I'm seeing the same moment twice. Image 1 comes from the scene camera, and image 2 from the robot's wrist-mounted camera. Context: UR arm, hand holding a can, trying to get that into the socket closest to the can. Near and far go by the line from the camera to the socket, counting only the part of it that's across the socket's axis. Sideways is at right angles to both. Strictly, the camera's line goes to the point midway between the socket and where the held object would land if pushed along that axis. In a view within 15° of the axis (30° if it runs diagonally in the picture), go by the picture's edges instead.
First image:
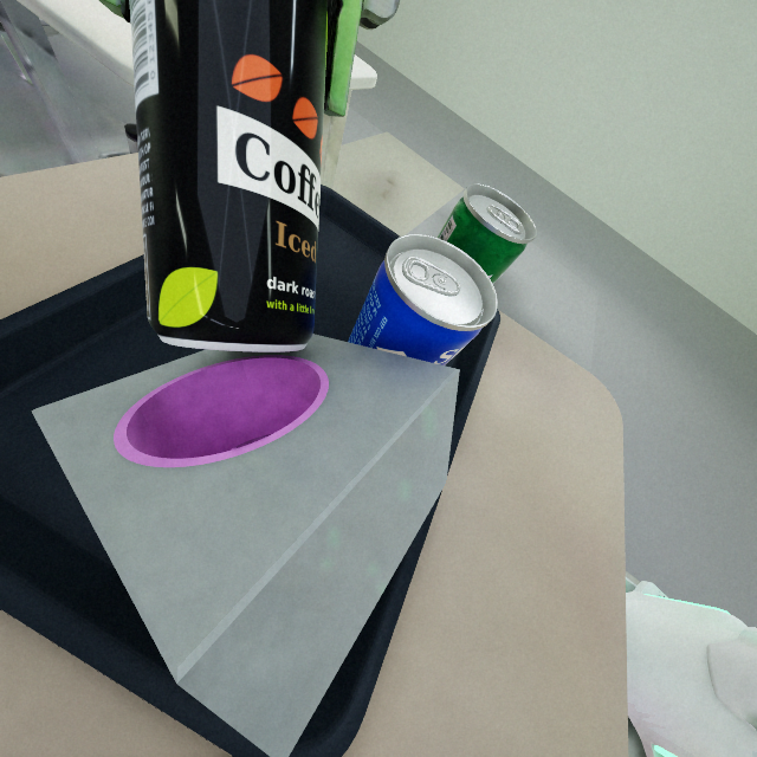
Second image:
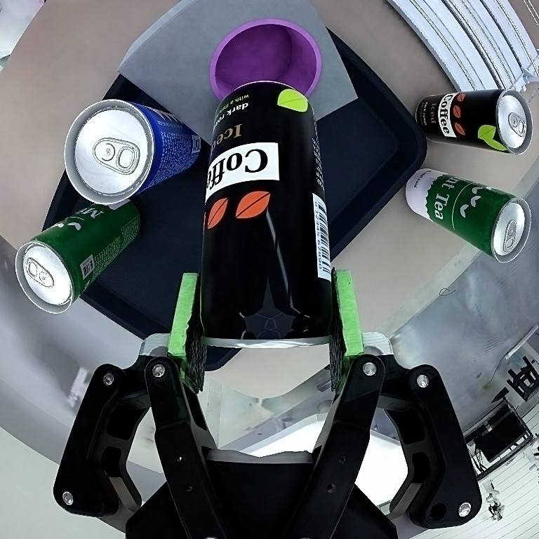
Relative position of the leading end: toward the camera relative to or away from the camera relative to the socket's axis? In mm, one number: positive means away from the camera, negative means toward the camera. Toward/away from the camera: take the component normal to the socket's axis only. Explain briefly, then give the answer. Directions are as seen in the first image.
The first image: leading end at (240, 345), socket at (234, 394)
The second image: leading end at (264, 112), socket at (267, 71)
Let g be the gap along the axis, d the offset away from the first image's camera, and s the offset to the right in the first image
s ≈ 6.7 mm
In the first image it looks 17.0 mm out along the axis: 0.89 g + 0.46 d - 0.02 s = 17.0
In the second image it looks 17.4 mm out along the axis: 0.44 g + 0.8 d - 0.41 s = 17.4
Solving: g = 8.7 mm, d = 20.4 mm
So: 20.4
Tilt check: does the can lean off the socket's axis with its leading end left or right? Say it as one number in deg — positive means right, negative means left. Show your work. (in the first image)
Leading end at (240, 345)
50 mm back along its center line: (240, 199)
If it were straight, that would be at (189, 182)
The difference has a component of 49.6 px right
At about 3.53 px/mm, that's 49.6 / 3.53 = 14.1 mm
Its tail end leans asin(14.1 / 50) = 16° that way, so its leading end points left
So: -16
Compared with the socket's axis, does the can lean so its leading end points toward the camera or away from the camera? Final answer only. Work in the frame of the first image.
Toward
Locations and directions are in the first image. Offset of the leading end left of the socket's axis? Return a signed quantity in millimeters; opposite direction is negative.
-6.7
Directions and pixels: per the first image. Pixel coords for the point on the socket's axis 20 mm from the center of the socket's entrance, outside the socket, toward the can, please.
(213, 336)
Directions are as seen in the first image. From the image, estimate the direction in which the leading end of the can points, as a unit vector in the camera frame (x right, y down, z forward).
[-0.09, 0.98, 0.17]
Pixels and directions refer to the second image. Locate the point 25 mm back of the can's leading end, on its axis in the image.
(265, 146)
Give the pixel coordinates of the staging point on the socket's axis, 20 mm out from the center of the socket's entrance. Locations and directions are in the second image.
(279, 85)
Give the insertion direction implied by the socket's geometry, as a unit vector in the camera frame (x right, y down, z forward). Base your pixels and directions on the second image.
[-0.27, -0.86, 0.44]
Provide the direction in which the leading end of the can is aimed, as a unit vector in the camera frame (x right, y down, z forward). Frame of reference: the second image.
[-0.01, -0.98, 0.21]
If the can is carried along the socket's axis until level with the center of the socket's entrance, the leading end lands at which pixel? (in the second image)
(261, 105)
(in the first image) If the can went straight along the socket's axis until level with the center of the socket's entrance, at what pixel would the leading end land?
(246, 365)
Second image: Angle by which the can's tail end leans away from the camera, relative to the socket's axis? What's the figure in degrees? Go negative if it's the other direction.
7
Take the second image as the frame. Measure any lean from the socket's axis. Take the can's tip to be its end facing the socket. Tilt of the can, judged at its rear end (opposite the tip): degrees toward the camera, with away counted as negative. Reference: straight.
-7°
